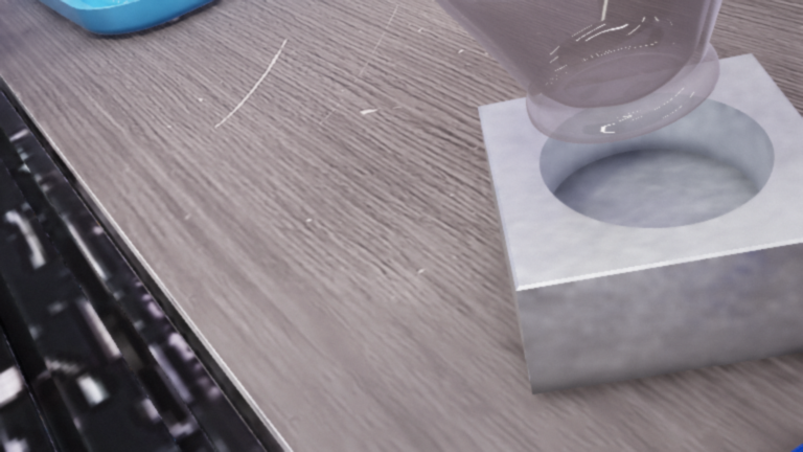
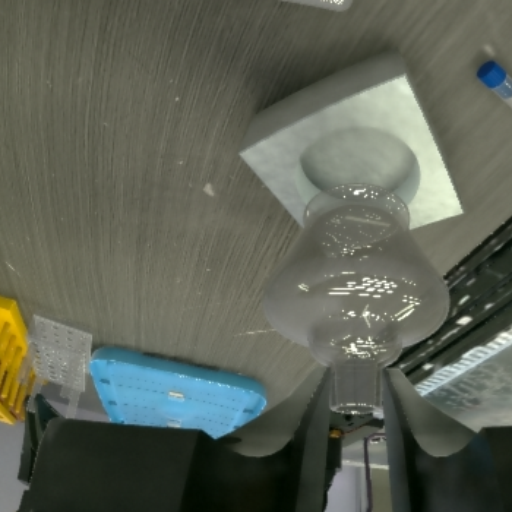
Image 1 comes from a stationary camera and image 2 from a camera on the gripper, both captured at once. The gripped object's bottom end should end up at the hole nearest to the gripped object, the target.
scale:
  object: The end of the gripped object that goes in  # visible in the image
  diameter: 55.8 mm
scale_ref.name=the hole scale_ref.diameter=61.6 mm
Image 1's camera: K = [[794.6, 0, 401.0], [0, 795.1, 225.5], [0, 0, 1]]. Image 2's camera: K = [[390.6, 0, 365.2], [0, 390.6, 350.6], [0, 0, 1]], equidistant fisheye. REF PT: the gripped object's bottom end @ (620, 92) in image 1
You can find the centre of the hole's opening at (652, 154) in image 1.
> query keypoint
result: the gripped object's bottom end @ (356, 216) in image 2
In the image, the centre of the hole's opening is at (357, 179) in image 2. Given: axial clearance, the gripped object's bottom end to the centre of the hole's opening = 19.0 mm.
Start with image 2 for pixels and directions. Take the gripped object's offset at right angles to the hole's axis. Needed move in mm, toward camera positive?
8.2 mm
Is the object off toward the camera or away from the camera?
away from the camera
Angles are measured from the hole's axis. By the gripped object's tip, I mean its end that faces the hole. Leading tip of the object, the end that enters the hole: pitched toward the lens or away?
Toward the lens
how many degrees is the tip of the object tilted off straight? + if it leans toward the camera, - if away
+10°
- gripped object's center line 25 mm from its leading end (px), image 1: (600, 6)
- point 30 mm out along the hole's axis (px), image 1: (651, 58)
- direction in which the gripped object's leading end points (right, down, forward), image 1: [0.35, 0.77, 0.54]
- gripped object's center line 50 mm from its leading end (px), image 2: (355, 312)
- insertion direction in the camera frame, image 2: [-0.02, -0.87, 0.48]
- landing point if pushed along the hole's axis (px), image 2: (356, 192)
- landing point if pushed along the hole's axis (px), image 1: (622, 150)
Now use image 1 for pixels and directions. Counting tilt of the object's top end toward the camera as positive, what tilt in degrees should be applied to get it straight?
3°
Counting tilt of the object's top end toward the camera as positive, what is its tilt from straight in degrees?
-3°
